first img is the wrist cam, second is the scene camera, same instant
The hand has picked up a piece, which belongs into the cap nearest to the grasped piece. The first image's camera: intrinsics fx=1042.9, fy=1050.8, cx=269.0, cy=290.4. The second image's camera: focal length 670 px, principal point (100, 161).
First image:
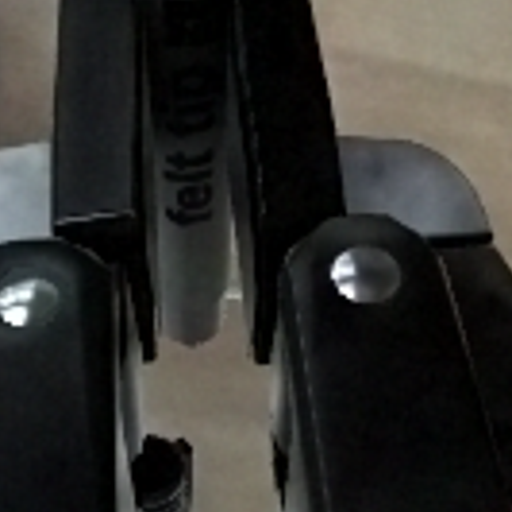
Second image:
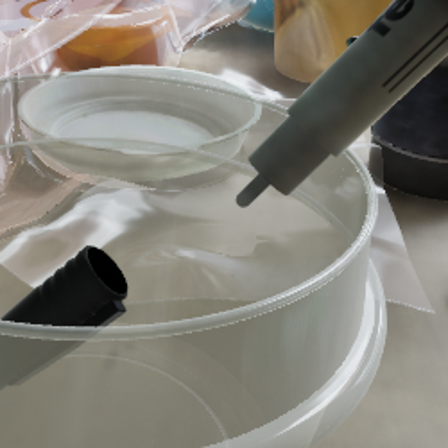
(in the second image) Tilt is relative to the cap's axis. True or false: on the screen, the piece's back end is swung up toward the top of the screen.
True
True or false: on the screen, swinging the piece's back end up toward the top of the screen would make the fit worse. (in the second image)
True
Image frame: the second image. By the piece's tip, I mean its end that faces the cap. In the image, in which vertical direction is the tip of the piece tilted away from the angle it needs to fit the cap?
Down
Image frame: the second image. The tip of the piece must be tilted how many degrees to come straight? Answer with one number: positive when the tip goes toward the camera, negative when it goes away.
+3°
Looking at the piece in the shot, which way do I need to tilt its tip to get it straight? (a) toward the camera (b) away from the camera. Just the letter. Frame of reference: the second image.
a
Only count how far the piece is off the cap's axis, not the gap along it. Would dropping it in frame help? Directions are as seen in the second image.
No
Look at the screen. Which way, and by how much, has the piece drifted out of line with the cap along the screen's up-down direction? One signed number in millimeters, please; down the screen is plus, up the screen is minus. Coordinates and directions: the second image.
+5 mm
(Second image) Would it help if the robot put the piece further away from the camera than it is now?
Yes
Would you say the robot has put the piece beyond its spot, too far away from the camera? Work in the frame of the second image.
No
